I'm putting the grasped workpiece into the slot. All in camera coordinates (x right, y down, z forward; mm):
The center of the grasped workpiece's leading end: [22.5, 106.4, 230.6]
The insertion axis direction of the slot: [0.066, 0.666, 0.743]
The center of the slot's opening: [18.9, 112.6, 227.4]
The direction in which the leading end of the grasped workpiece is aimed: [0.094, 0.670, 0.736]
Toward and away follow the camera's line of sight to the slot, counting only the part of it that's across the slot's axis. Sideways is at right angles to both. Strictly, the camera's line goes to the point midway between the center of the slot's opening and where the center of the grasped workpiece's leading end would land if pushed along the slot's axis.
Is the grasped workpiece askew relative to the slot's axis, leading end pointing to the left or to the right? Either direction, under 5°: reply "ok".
ok
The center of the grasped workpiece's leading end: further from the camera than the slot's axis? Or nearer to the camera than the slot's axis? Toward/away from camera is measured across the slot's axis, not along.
Further
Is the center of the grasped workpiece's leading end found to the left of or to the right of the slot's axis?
Right
